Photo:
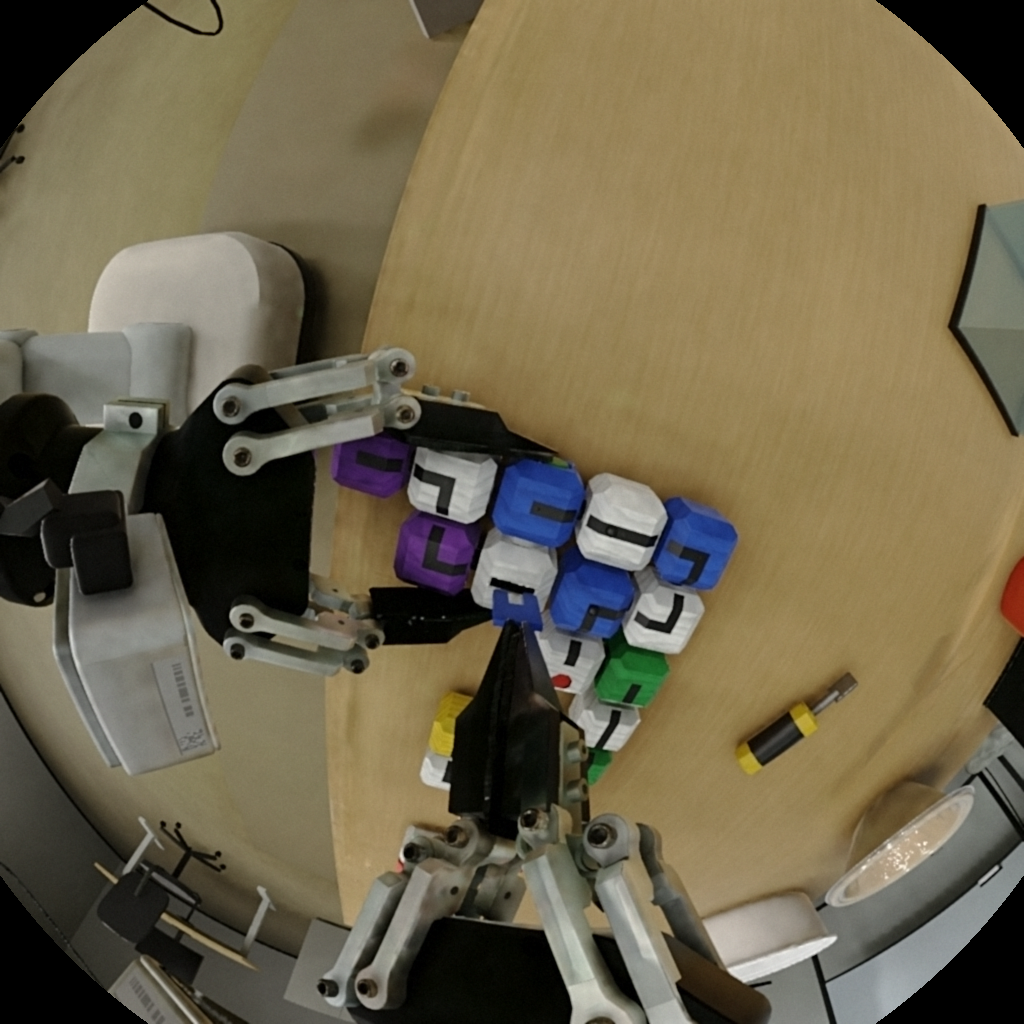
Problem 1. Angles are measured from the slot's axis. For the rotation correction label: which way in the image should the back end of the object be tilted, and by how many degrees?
Left, 7°
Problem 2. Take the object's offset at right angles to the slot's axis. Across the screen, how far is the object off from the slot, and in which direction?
0.9 mm to the right
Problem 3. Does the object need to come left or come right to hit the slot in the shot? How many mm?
Left, 0.9 mm
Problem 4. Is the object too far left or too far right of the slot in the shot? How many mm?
Right, 0.9 mm
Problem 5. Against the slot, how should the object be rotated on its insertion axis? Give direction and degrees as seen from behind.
Clockwise 5°
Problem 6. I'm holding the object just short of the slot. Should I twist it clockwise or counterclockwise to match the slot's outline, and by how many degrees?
Clockwise, 5 degrees.
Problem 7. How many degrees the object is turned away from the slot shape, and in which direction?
5° counterclockwise
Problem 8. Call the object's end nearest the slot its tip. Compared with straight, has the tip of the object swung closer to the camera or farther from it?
farther
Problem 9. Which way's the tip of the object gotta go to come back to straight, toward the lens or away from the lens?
Toward
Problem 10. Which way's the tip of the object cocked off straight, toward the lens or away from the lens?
Away
